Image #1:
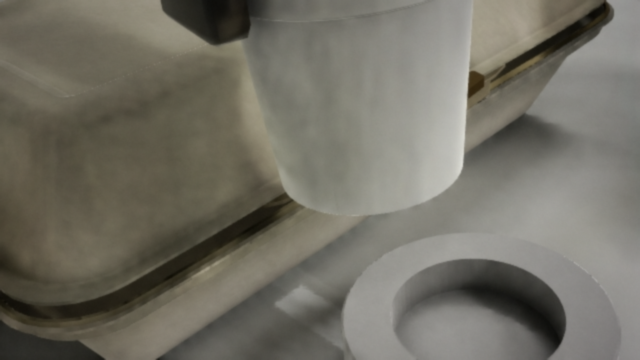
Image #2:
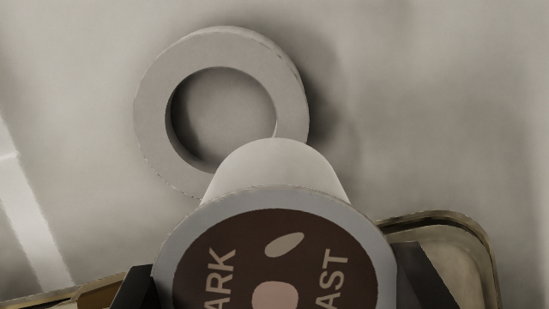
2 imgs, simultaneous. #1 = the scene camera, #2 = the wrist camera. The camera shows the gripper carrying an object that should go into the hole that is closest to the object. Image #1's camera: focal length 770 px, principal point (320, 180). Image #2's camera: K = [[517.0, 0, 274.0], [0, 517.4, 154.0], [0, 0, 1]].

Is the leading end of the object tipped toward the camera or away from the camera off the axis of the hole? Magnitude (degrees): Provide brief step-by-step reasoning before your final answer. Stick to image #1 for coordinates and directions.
Leading end at (371, 167)
30 mm back along its center line: (354, 24)
If it were straight, that would be at (362, 28)
The difference has a component of 4.2 px away from the camera
At about 2.1 px/mm, that's 4.2 / 2.1 = 2.0 mm
Its tail end leans asin(2.0 / 30) = 4° that way, so its leading end points toward the camera
Final answer: Toward, 4°
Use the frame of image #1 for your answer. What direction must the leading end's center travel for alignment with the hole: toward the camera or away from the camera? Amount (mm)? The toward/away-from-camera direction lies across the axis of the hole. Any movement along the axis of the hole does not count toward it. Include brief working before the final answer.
Image #1: leading end at (371, 167), hole at (476, 313)
Image #2: leading end at (274, 197), hole at (220, 122)
Let g be the gap along the axis, d the offset away from image #1's camera, and s the offset to the right in image #1
s ≈ -21.8 mm
In image #1 it looks 27.7 mm out along the axis: 0.74 g + 0.68 d + 0.05 s = 27.7
In image #2 it looks 14.3 mm out along the axis: 0.28 g + 0.93 d - 0.23 s = 14.3
Solving: g = 41.1 mm, d = -2.4 mm
Final answer: Away, 2.4 mm
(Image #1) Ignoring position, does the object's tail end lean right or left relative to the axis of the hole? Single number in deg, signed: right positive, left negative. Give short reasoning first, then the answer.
Leading end at (371, 167)
30 mm back along its center line: (354, 24)
If it were straight, that would be at (362, 28)
The difference has a component of 8.5 px left
At about 5.46 px/mm, that's 8.5 / 5.46 = 1.6 mm
Its tail end leans asin(1.6 / 30) = 3° that way, so its leading end points right
Final answer: -3
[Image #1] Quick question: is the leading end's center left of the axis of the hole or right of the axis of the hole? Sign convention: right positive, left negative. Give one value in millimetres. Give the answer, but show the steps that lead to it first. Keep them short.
Leading end at (371, 167), hole at (476, 313)
Gap along the axis ≈ 41.7 mm
Pushed straight in, it lands at (381, 320)
Its miss has a component of 95.4 px left
Scale that way ≈ 4.37 px/mm
Offset = 95.4 / 4.37 = 21.8 mm
Final answer: -21.8
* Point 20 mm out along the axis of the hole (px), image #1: (478, 244)
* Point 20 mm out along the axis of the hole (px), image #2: (214, 138)
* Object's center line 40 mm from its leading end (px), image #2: (275, 286)
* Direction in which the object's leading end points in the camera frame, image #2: [0.00, -0.40, 0.92]
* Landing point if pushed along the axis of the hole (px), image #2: (275, 151)
